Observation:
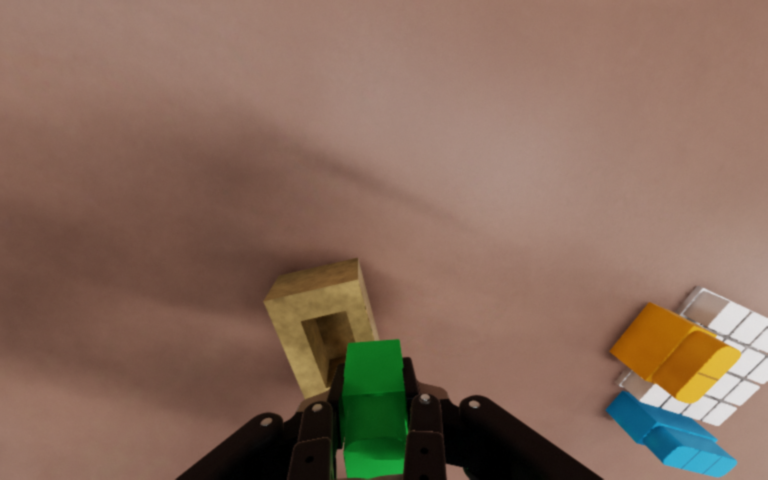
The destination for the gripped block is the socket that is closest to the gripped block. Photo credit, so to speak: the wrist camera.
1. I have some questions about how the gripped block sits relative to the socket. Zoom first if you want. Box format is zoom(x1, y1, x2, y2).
zoom(230, 230, 480, 480)
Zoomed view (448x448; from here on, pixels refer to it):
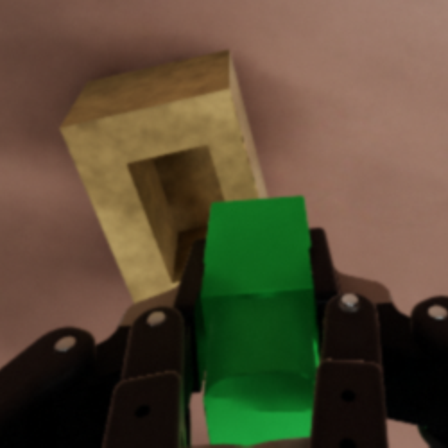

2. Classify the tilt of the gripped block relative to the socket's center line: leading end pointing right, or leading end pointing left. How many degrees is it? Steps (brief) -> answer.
Leading end at (264, 271)
50 mm back along its center line: (266, 430)
If it were straight, that would be at (278, 431)
The difference has a component of 11.6 px left
At about 3.87 px/mm, that's 11.6 / 3.87 = 3.0 mm
Its rear end leans asin(3.0 / 50) = 3° that way, so its leading end points right
Answer: 3° right

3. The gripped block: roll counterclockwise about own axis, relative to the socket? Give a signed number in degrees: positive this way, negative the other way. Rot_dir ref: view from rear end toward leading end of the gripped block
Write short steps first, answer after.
Across its leading end, its midline runs from (220, 274) to (307, 267)
Matched to the socket, that would run from (221, 279) to (307, 262)
So it's rolled about 8° clockwise
Answer: -8

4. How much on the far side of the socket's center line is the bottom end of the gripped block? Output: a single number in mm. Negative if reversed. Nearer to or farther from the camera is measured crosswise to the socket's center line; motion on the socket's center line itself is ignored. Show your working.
Leading end at (264, 271), socket at (188, 217)
Gap along the axis ≈ 29.5 mm
Pushed straight in, it lands at (258, 212)
Its miss has a component of 2.8 px to the near side
Scale that way ≈ 1.96 px/mm
Offset = 2.8 / 1.96 = 1.4 mm
Answer: -1.4

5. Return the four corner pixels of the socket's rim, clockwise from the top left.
(126, 163), (207, 144), (244, 266), (171, 283)

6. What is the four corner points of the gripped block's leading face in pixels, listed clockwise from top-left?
(210, 201), (304, 194), (311, 332), (228, 339)

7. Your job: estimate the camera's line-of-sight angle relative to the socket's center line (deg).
42

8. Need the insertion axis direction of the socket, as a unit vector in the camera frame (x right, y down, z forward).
[-0.10, -0.33, 0.94]

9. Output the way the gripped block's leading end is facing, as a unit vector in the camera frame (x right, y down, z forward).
[-0.04, -0.31, 0.95]

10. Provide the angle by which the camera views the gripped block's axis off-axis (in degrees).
46

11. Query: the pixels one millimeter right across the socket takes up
2.5

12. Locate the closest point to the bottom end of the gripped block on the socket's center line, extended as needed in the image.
(182, 278)
